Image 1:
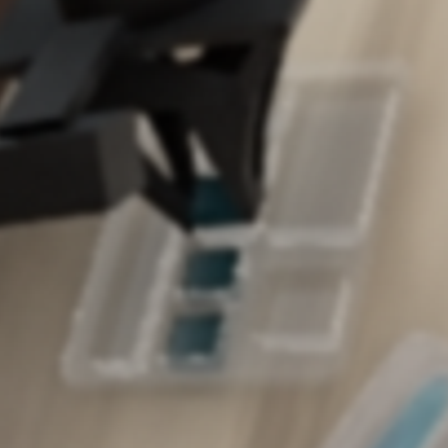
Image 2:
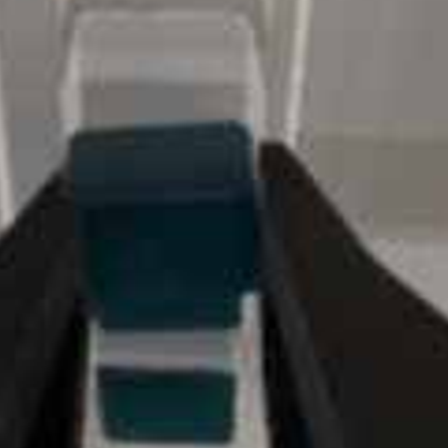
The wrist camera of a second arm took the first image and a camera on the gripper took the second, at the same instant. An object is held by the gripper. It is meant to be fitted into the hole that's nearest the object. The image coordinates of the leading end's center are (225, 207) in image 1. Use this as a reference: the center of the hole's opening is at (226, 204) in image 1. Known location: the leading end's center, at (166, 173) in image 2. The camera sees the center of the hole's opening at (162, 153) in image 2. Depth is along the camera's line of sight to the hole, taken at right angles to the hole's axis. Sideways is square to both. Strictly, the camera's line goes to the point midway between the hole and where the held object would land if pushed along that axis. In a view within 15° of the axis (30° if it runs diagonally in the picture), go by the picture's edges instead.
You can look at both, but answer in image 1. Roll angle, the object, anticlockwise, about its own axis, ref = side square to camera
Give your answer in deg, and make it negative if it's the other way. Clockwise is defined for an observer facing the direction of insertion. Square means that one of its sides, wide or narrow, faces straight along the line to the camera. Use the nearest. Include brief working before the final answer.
Across its leading end, its midline runs from (198, 210) to (252, 203)
Square to the camera, that would run from (200, 219) to (251, 194)
So it's rolled about 25° clockwise
Final answer: -25
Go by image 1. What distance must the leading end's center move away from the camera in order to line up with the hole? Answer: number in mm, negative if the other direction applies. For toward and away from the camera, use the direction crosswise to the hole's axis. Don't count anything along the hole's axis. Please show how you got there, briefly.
Image 1: leading end at (225, 207), hole at (226, 204)
Image 2: leading end at (166, 173), hole at (162, 153)
Let g be the gap along the axis, d the offset away from image 1's camera, and s the offset to the right in image 1
s ≈ -0.6 mm
In image 1 it looks -0.6 mm out along the axis: 0.68 g + 0.73 d = -0.6
In image 2 it looks 2.2 mm out along the axis: 0.77 g - 0.55 d - 0.32 s = 2.2
Solving: g = 1.2 mm, d = -2.0 mm
Final answer: 2.0
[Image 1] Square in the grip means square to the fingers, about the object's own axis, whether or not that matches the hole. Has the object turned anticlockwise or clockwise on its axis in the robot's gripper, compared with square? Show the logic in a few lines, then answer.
Across its leading end, its midline runs from (198, 210) to (252, 203)
Square in the fingers, that would run from (199, 208) to (252, 205)
So it's rolled about 5° anticlockwise
Final answer: Anticlockwise
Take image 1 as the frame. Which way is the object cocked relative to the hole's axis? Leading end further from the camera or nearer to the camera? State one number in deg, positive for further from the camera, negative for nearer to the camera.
2
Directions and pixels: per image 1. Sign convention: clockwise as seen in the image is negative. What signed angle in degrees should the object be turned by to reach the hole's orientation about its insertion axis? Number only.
-7
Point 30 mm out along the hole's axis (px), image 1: (203, 153)
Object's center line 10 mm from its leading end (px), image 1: (217, 191)
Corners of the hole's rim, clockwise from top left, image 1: (205, 182), (262, 179), (248, 228), (190, 230)
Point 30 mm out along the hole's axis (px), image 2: (161, 408)
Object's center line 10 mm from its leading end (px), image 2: (166, 251)
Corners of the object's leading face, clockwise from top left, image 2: (64, 121), (250, 110), (262, 223), (91, 230)
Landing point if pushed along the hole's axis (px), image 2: (166, 165)
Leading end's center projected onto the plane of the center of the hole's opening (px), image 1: (226, 208)
